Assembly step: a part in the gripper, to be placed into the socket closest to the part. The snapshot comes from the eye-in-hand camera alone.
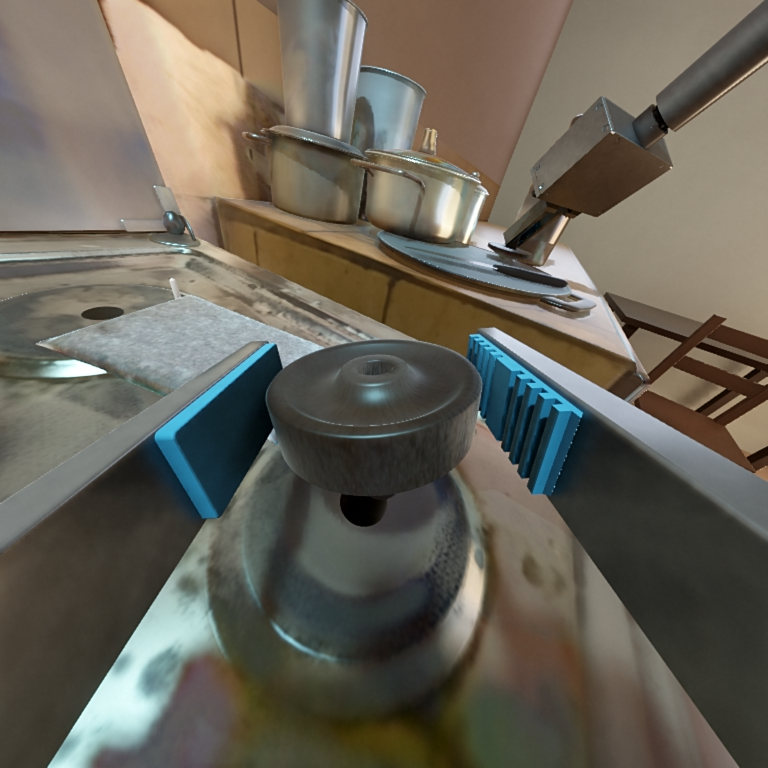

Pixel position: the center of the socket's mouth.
[363, 501]

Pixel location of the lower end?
[382, 485]

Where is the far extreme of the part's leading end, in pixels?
[387, 471]

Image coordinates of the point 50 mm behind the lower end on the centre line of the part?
[374, 377]

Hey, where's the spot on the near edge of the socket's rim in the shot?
[354, 525]

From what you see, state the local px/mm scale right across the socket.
2.3

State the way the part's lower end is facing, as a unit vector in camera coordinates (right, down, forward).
[0.05, 0.88, 0.47]

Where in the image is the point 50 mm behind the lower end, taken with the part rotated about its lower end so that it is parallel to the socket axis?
[417, 397]

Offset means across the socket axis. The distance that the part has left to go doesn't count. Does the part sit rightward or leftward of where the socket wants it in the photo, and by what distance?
Rightward, 5.1 mm

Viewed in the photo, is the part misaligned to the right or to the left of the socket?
Right

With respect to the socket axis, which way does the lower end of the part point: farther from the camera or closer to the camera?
Closer

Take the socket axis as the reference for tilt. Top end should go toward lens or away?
toward

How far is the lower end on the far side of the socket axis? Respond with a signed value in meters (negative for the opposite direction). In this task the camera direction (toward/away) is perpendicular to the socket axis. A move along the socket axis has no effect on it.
0.0019

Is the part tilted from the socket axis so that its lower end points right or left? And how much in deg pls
Right, 17°

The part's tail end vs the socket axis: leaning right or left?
Left
